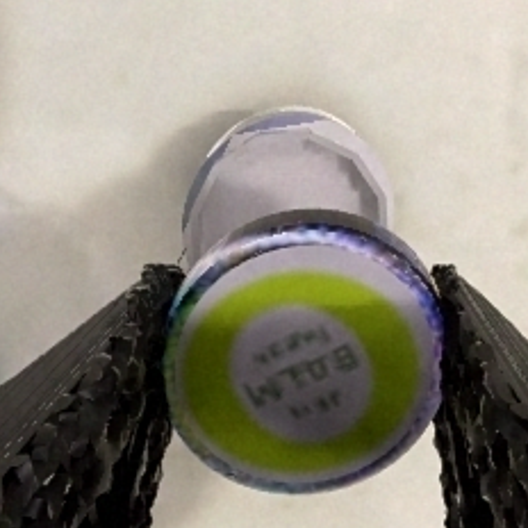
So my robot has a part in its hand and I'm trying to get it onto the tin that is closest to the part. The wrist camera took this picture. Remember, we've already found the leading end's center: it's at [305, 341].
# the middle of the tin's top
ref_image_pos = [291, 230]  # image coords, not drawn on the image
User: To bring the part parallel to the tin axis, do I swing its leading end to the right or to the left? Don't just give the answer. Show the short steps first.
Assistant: Leading end at [305, 341]
10 mm back along its center line: [302, 384]
If it were straight, that would be at [310, 377]
The difference has a component of 8.5 px to the left
At about 7.66 px/mm, that's 8.5 / 7.66 = 1.1 mm
Its tail end leans asin(1.1 / 10) = 6° that way, so its leading end points to the right
So: Left
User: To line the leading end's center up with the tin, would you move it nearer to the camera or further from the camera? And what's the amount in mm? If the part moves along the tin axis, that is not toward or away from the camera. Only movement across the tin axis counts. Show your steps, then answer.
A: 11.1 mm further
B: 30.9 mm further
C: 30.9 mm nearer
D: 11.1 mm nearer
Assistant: Leading end at [305, 341], tin at [291, 230]
Gap along the axis ≈ 18.6 mm
Pushed straight on, it lands at [298, 291]
Its miss has a component of 61.0 px further from the camera
Scale that way ≈ 5.5 px/mm
Offset = 61.0 / 5.5 = 11.1 mm
So: D
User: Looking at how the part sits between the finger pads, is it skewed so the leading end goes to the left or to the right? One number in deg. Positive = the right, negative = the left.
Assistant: 0
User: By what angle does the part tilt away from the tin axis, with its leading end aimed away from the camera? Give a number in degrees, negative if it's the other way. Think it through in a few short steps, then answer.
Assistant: If it were straight, the part would be seen about 27° from end-on
It's seen about 32° from end-on
Its tail end leans 32 - 27 = 5° further from the camera, so its leading end points nearer to the camera
So: -5
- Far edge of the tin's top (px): [304, 326]
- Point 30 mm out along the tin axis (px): [300, 300]
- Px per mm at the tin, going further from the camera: 5.5
